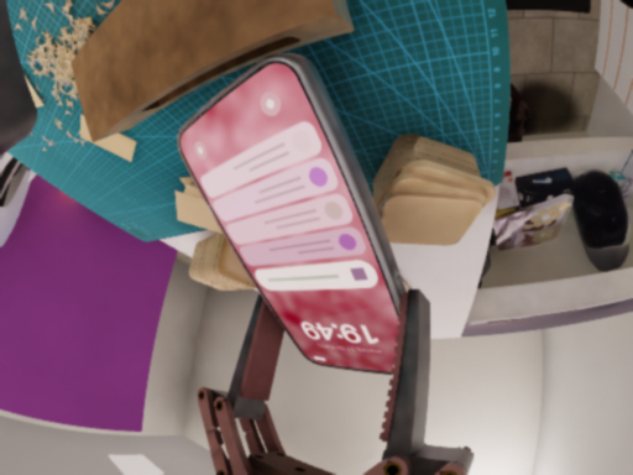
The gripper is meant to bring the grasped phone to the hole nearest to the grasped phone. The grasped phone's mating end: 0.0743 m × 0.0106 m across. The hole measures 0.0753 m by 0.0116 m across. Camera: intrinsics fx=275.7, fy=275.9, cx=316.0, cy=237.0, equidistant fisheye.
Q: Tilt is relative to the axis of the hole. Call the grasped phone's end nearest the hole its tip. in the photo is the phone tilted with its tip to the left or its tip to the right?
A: left
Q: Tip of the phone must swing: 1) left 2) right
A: 2
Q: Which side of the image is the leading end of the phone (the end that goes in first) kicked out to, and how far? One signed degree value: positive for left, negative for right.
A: 8°
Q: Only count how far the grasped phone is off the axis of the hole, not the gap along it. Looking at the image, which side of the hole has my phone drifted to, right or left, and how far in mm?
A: Right, 3.8 mm
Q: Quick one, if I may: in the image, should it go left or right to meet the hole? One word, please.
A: left
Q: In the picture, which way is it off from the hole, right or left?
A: right
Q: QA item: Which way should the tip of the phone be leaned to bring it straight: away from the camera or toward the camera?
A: The tip should be leaned 7° toward the camera.
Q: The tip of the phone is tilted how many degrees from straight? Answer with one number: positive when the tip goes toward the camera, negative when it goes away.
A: -7°
